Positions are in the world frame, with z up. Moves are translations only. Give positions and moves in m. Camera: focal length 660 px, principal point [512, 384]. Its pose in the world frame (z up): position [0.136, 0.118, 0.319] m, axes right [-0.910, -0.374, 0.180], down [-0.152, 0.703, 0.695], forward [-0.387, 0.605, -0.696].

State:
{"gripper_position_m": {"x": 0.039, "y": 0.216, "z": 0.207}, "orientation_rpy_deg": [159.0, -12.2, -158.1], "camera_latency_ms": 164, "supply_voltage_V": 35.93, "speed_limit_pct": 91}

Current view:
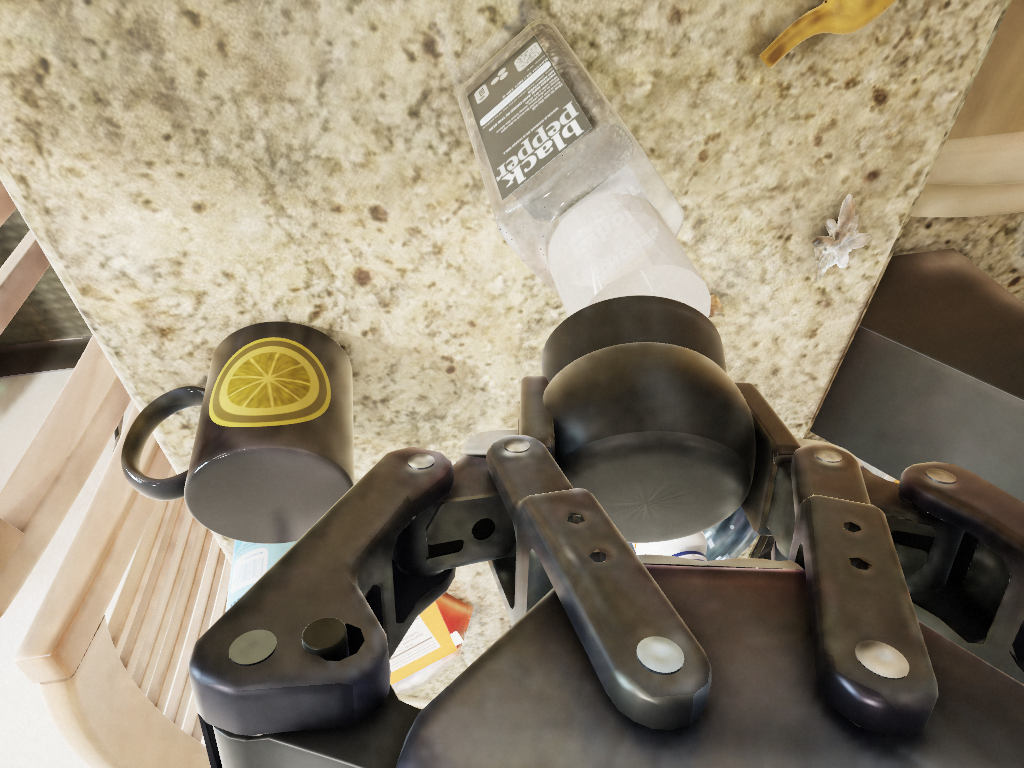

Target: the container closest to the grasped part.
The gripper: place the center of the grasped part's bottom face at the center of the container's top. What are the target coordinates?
{"x": 0.024, "y": 0.218, "z": 0.183}
